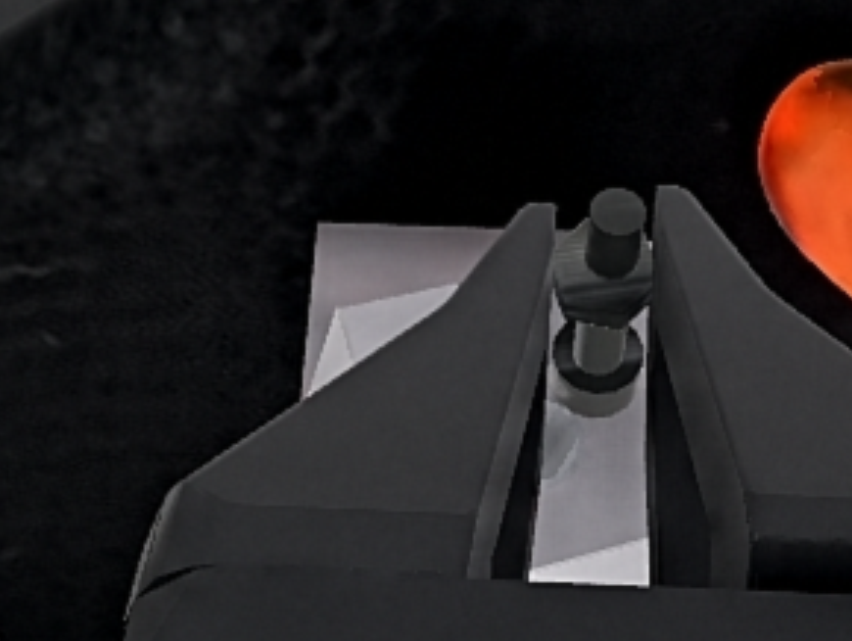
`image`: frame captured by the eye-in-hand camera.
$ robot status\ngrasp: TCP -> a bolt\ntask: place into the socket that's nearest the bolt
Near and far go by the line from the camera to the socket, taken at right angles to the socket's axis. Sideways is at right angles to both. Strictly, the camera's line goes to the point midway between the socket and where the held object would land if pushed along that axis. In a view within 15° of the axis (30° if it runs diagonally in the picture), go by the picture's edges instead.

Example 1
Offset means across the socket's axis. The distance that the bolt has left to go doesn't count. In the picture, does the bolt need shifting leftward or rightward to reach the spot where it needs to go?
It needs shifting leftward.

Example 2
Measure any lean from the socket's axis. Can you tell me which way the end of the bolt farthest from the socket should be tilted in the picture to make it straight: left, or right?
Right

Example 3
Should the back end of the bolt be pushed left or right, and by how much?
Right, 11°

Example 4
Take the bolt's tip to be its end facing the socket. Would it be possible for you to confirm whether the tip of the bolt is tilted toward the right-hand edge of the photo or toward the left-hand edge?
It is tilted toward the right-hand edge.

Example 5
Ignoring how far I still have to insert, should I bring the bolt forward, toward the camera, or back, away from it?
I should bring it back.
